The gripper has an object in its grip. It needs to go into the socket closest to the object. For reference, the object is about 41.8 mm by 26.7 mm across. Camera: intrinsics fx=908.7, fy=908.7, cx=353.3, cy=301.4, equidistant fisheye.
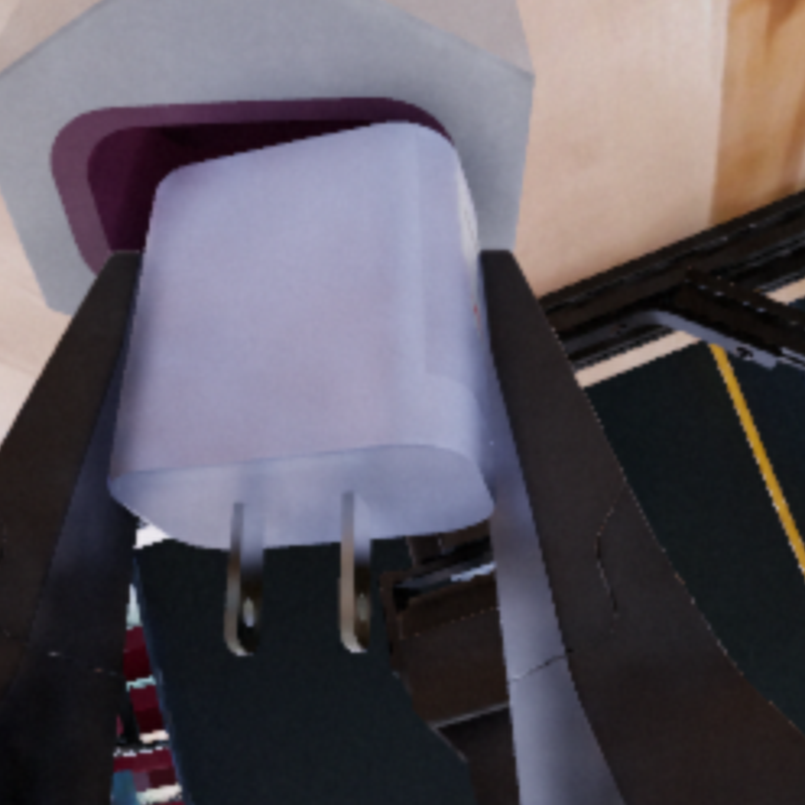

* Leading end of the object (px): [315, 208]
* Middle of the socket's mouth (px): [254, 208]
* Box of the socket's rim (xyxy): [86, 118, 418, 284]
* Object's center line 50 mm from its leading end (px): [299, 567]
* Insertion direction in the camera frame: [0.01, -0.76, 0.66]
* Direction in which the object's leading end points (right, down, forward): [0.01, -0.83, 0.56]
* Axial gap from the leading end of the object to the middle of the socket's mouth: 2 mm
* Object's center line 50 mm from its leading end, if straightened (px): [296, 546]
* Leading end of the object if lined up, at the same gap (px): [252, 219]
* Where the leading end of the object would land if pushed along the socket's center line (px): [316, 197]
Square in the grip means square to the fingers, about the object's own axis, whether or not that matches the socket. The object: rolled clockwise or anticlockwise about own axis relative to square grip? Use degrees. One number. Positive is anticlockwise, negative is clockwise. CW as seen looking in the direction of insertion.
16
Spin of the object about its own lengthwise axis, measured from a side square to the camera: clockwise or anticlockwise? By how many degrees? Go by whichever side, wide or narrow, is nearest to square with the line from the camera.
Anticlockwise, 21 deg
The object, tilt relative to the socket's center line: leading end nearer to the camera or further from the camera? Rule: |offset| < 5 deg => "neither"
Nearer
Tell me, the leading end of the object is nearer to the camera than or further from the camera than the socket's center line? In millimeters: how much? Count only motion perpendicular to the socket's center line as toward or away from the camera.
Nearer, 3 mm
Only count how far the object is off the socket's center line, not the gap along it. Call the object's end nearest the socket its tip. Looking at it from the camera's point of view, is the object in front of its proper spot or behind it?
front
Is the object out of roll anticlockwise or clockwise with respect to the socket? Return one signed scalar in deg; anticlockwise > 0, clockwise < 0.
15
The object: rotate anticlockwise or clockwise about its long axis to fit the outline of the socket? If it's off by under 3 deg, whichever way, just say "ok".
Clockwise
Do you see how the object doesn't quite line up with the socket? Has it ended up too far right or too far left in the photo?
It's ended up too far right.
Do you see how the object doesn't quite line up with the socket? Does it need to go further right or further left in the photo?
It needs to go further left.
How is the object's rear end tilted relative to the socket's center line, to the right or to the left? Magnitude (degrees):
Right, 1 deg
